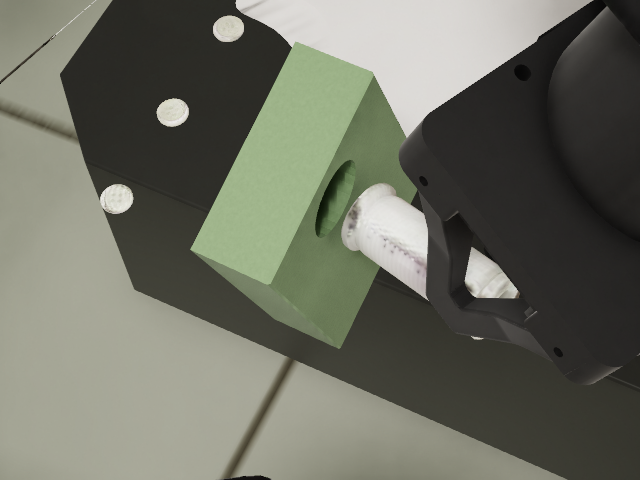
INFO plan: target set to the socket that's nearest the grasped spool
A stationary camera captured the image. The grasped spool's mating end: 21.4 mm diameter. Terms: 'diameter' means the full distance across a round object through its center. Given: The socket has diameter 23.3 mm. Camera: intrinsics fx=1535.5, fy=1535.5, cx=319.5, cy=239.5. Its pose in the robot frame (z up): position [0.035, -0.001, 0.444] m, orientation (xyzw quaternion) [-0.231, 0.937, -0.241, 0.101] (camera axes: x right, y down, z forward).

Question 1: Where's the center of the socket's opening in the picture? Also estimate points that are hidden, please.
[335, 198]
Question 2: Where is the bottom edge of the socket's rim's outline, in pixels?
[319, 237]
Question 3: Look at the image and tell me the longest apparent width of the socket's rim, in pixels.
84 px
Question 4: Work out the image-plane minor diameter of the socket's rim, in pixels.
25 px
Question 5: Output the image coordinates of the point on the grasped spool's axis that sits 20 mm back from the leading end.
[417, 250]
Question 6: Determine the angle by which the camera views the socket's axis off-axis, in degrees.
72°
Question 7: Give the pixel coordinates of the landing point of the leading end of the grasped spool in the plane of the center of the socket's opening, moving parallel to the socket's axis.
[349, 207]
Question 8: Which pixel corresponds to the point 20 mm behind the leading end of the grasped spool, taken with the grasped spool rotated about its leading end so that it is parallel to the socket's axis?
[426, 240]
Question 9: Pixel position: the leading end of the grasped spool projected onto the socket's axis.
[350, 205]
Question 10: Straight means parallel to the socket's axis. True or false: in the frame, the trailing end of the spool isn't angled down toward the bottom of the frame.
False
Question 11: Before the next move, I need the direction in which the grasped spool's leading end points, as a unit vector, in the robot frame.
[0.97, -0.22, -0.05]
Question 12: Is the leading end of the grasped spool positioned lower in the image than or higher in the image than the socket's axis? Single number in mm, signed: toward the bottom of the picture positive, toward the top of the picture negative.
+0.6
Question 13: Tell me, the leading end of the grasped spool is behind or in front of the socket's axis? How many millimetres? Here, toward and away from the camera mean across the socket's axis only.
behind, 15.5 mm
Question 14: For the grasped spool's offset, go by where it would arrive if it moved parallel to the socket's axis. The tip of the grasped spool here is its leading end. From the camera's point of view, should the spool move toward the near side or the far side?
Toward the near side.
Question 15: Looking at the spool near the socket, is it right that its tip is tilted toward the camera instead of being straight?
No
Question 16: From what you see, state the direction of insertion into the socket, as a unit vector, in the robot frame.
[1.00, 0.00, 0.00]
